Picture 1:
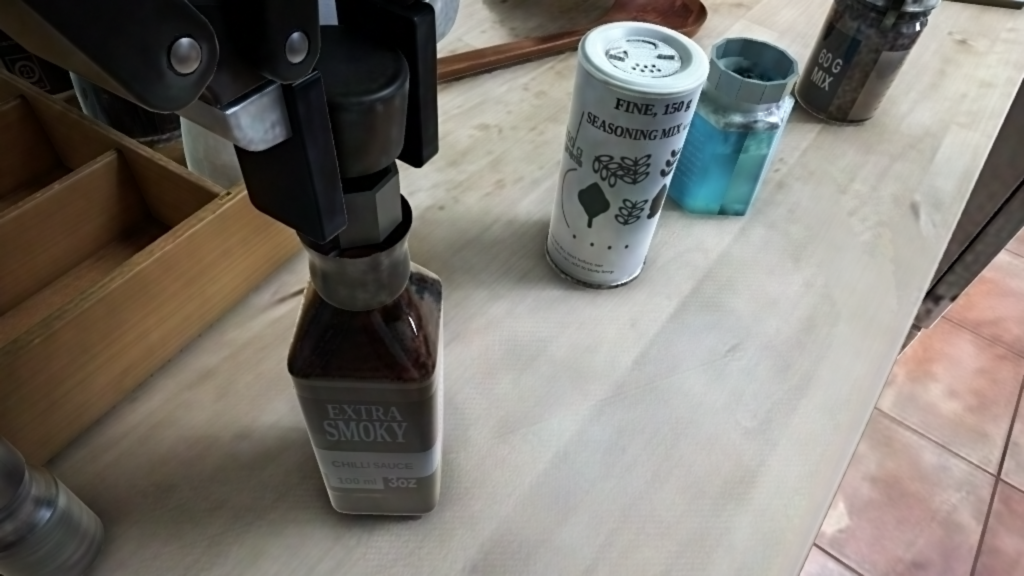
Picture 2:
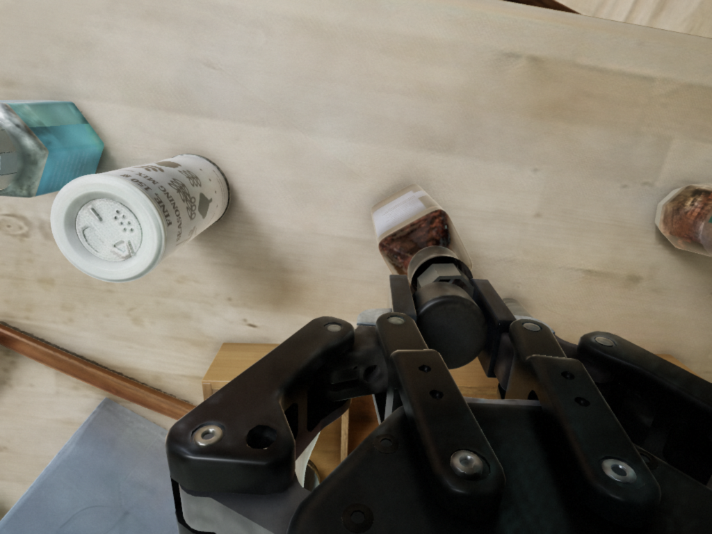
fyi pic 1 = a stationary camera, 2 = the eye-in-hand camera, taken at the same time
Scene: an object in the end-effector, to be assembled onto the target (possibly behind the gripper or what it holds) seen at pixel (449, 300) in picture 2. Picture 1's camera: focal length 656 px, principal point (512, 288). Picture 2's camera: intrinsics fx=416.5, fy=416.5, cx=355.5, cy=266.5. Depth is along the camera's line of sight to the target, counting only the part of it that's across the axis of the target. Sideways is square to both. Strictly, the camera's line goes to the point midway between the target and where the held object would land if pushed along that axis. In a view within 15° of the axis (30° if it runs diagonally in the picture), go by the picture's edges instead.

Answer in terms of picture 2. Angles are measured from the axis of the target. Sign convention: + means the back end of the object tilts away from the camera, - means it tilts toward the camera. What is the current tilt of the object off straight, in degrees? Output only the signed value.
-5

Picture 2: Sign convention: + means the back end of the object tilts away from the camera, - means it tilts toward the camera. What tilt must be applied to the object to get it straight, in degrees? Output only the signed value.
+5

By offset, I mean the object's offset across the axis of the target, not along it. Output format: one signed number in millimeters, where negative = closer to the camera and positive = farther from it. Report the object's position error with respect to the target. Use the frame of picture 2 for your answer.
2

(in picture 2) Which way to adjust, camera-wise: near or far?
Near.

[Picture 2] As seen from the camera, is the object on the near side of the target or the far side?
far

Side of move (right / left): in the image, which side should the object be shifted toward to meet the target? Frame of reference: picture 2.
Right

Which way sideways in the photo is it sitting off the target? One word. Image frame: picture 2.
left

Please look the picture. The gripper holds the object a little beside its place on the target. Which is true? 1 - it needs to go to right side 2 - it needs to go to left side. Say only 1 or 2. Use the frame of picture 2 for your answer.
1
